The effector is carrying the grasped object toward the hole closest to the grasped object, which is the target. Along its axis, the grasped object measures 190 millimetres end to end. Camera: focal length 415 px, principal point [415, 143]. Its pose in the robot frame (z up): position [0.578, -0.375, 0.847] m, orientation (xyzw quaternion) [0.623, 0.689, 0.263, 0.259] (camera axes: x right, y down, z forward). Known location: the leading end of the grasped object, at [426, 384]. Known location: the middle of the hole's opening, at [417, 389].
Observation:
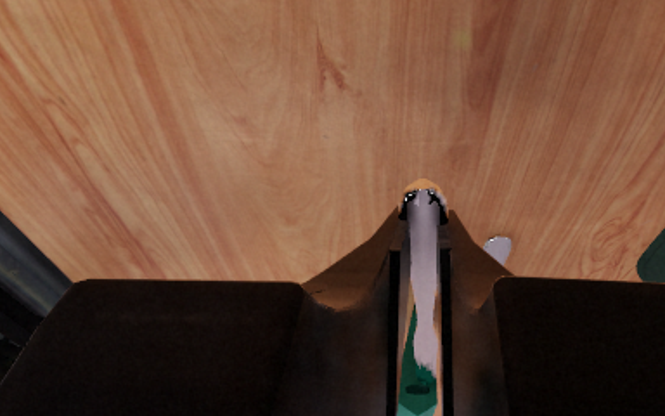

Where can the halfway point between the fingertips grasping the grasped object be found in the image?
[424, 206]
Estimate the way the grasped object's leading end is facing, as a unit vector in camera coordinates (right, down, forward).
[0.02, 0.70, 0.71]
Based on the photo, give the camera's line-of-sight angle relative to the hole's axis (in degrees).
17°
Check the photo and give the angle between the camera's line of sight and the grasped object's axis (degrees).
15°
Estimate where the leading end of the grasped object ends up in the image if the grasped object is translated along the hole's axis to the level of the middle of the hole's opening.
[425, 386]
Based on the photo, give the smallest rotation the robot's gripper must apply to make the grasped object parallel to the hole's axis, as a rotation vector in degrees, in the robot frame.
[0, -2, -5]
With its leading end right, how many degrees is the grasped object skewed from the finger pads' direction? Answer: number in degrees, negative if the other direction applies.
0
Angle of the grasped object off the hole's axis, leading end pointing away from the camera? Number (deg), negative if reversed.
3
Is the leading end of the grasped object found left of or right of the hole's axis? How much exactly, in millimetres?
Right, 4.2 mm
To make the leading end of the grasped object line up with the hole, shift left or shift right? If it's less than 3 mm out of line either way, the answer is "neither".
Left
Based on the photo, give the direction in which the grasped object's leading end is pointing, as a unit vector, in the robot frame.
[0.99, 0.11, -0.04]
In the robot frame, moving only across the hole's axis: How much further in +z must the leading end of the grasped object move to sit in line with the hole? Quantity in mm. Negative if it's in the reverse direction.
2.2
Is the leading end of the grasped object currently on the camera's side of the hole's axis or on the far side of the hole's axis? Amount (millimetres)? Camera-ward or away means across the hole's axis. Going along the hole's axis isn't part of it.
Far side, 3.4 mm
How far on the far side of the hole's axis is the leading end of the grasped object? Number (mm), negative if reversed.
3.4
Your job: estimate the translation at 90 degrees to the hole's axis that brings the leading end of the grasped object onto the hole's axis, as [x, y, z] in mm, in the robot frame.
[0.1, -4.9, 2.2]
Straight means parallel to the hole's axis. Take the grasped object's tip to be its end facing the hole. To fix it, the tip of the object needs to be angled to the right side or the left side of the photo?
It needs to be angled to the left side.
